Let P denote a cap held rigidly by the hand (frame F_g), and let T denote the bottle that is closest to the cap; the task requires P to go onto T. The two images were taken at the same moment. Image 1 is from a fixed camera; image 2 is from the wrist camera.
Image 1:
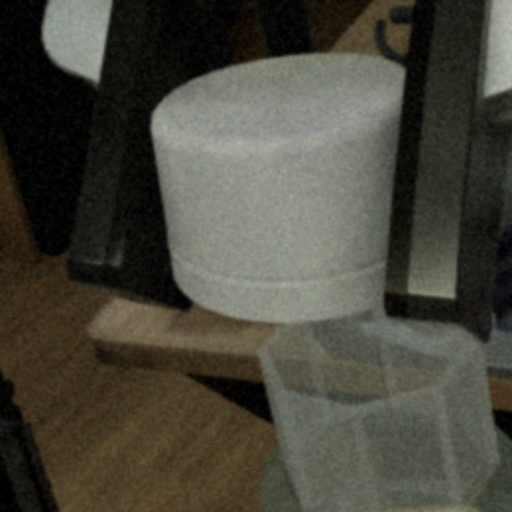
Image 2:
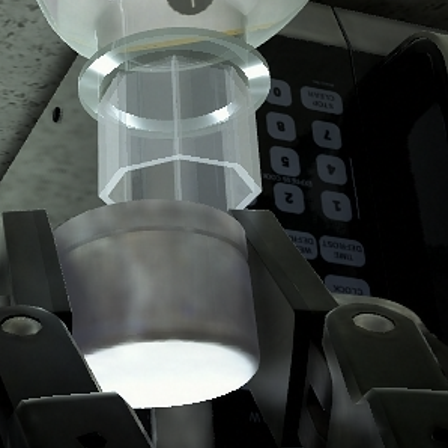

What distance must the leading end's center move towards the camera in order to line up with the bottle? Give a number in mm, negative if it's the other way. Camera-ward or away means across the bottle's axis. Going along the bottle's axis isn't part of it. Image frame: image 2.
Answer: -3.5
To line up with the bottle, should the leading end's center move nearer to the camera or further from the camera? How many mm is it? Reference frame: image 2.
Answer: Further, 3.5 mm
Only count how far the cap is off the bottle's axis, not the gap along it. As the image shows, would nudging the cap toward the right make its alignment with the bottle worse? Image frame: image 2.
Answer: No
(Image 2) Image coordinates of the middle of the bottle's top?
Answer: [179, 194]
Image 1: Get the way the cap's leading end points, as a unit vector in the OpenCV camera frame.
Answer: [0.20, 0.89, 0.41]
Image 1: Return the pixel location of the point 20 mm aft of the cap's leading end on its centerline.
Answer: [281, 108]
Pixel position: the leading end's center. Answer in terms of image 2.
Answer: [143, 243]
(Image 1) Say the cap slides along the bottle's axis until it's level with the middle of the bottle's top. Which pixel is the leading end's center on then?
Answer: [318, 330]
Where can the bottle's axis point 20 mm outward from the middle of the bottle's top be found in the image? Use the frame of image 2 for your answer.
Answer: [185, 308]
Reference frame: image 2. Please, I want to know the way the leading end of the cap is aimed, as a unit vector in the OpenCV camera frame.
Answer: [-0.02, -0.87, 0.50]
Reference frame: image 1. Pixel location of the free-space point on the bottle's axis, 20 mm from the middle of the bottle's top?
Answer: [336, 198]
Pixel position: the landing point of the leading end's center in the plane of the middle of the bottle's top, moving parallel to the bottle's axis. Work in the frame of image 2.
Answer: [141, 185]
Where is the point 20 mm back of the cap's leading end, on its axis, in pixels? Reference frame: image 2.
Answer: [155, 366]
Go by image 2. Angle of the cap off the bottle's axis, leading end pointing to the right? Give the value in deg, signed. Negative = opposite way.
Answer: -3
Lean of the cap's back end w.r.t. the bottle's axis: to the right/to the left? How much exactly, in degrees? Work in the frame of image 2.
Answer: Right, 3°
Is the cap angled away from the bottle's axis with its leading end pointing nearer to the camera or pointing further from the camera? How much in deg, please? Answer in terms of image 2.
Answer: 0°
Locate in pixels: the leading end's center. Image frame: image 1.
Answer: [303, 259]
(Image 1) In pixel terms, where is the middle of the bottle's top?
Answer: [364, 344]
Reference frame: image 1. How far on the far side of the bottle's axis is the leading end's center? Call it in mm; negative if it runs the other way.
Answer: 4.8
